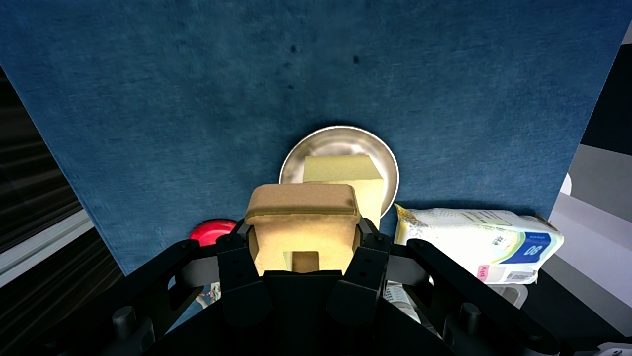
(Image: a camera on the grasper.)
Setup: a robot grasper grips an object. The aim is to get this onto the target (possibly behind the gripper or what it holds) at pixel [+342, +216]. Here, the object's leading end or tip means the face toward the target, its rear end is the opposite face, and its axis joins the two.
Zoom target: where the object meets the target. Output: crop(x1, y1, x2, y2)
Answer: crop(160, 50, 460, 350)
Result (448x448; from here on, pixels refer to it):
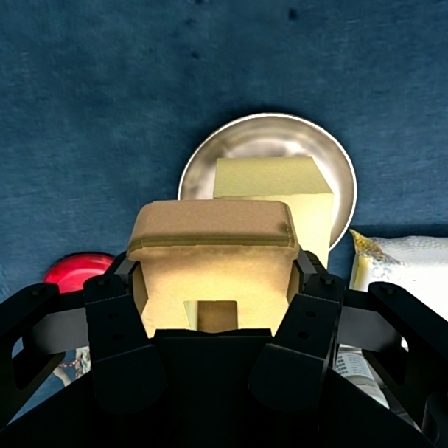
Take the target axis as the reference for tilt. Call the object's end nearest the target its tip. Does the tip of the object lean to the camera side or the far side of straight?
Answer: It leans to the camera side, by 12.9°.
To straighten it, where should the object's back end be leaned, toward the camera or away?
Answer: It should be leaned toward the camera.
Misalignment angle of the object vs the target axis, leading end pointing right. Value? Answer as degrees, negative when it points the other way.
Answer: 1.2
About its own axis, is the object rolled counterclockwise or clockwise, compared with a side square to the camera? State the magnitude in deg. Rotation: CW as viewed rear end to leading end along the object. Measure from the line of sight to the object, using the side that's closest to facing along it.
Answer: Counterclockwise, 1.8 deg
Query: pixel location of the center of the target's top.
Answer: [272, 248]
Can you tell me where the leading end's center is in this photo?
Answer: [215, 273]
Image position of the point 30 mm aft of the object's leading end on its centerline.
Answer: [214, 323]
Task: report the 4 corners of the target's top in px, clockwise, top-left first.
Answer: [213, 196], [338, 196], [323, 293], [214, 294]
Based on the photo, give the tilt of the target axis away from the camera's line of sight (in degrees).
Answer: 34.6 deg
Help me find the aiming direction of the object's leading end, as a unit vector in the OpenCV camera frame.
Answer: [-0.02, -0.60, 0.80]
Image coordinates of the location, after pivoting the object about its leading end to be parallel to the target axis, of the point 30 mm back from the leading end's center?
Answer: [214, 314]
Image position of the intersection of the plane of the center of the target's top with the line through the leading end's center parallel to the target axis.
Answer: [216, 252]
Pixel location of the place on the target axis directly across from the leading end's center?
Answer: [277, 269]
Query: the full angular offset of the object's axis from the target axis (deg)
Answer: 13.0 deg
